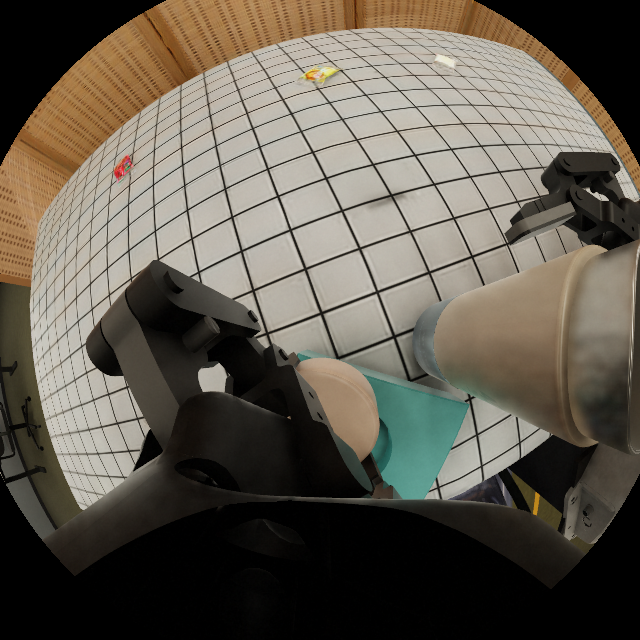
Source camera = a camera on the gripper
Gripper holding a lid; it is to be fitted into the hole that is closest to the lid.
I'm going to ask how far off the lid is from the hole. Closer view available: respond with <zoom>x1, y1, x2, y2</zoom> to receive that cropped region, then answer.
<zoom>150, 210, 500, 560</zoom>
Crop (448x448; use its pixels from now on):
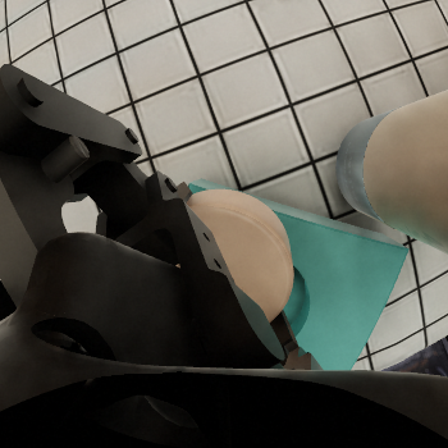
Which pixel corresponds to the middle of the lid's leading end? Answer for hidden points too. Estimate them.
(221, 253)
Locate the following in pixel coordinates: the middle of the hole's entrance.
(245, 307)
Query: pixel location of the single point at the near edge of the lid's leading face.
(229, 189)
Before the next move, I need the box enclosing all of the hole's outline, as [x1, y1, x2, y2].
[182, 248, 309, 357]
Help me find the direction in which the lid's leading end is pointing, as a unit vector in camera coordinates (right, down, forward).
[0.15, -0.08, 0.99]
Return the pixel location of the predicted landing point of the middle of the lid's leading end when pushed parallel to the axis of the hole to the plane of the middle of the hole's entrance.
(223, 248)
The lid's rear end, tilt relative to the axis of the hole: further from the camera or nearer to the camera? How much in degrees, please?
Further, 8 degrees
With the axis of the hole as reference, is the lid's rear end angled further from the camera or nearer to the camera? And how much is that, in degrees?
Further, 8 degrees
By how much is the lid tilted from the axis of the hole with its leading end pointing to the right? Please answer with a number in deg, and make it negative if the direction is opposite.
2
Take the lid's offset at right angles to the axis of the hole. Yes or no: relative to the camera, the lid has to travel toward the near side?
No
